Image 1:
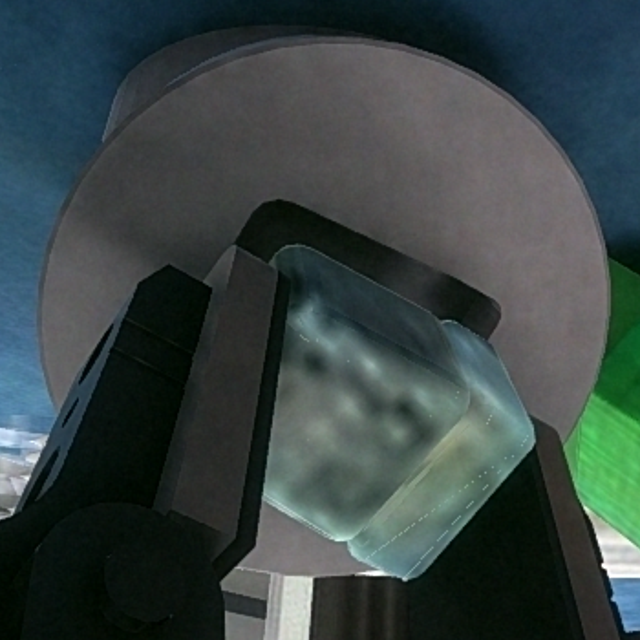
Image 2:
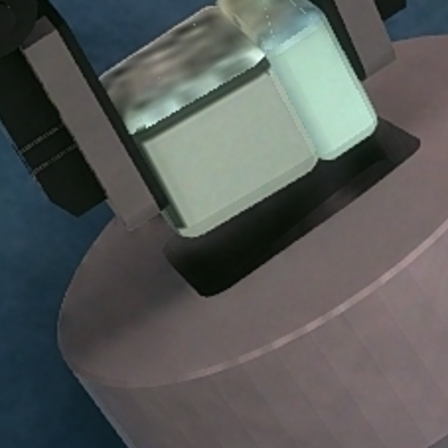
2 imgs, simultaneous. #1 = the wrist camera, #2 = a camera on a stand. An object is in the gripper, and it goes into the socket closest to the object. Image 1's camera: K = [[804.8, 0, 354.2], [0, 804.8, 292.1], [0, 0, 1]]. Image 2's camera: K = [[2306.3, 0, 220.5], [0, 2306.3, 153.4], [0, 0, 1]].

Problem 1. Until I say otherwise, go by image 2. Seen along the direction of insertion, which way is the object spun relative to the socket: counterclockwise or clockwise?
It's spun clockwise.

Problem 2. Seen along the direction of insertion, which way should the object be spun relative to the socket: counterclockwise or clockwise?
It should be spun counterclockwise.

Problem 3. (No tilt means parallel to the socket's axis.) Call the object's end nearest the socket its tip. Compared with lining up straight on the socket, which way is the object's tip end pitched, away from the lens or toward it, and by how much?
Away from the lens, 5°

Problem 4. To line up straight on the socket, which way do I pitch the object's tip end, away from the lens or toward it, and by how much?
Toward the lens, 5°

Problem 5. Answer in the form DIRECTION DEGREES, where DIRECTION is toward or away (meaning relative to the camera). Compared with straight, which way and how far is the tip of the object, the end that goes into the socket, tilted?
away 5

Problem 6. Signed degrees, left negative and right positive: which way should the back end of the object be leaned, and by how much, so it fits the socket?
-4°
